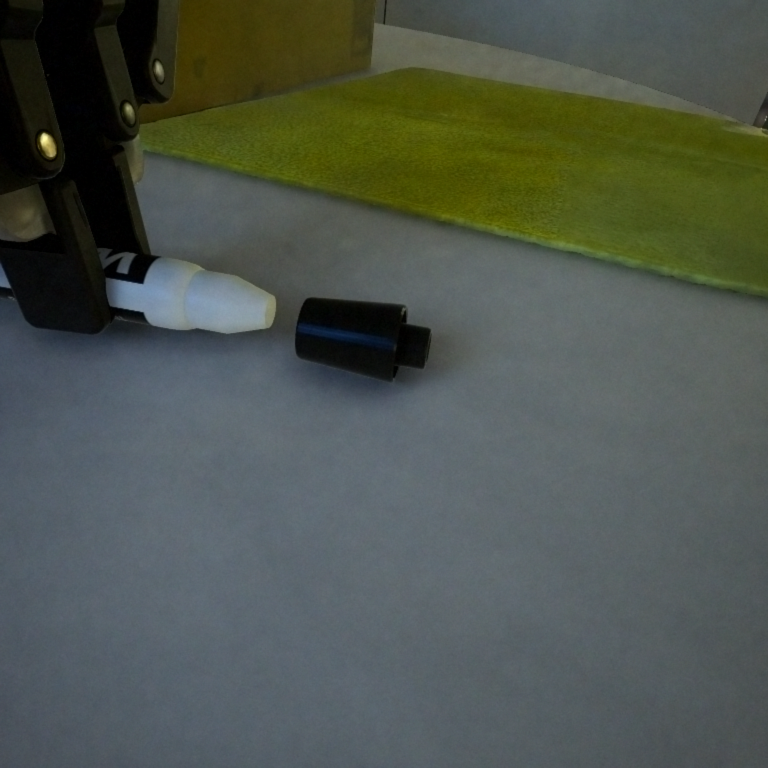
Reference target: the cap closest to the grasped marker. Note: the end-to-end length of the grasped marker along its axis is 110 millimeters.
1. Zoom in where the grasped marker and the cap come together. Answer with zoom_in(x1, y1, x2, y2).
zoom_in(50, 160, 340, 450)
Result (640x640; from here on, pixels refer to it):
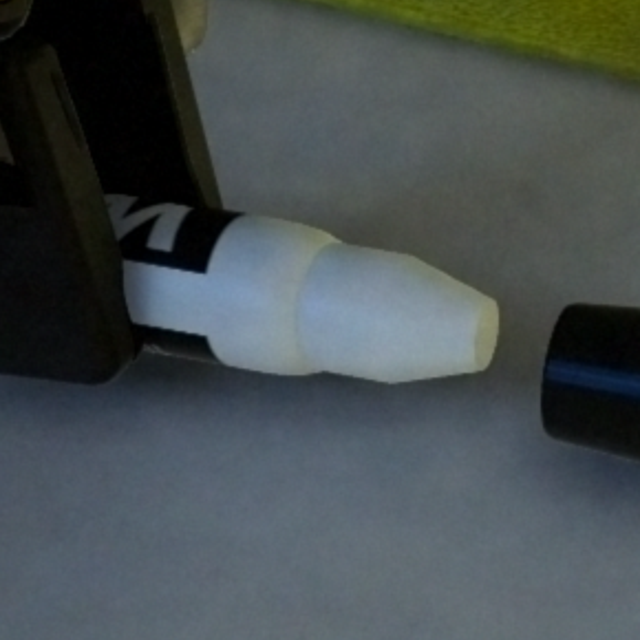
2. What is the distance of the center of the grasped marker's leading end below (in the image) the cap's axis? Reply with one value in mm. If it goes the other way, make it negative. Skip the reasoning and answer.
-3
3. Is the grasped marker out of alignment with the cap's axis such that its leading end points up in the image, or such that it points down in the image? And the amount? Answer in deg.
1° down
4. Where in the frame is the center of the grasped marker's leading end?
(486, 335)
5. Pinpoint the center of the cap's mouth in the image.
(564, 371)
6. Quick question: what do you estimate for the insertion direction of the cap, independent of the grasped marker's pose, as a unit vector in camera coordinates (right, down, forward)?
[0.98, 0.18, -0.11]
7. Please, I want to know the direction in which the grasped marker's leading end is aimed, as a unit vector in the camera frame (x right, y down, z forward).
[0.98, 0.19, -0.09]
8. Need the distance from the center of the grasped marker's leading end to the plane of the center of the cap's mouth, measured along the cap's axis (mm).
9
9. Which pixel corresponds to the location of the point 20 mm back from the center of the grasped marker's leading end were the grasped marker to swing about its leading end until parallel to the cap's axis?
(316, 306)
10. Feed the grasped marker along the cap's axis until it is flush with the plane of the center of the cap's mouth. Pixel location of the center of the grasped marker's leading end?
(568, 349)
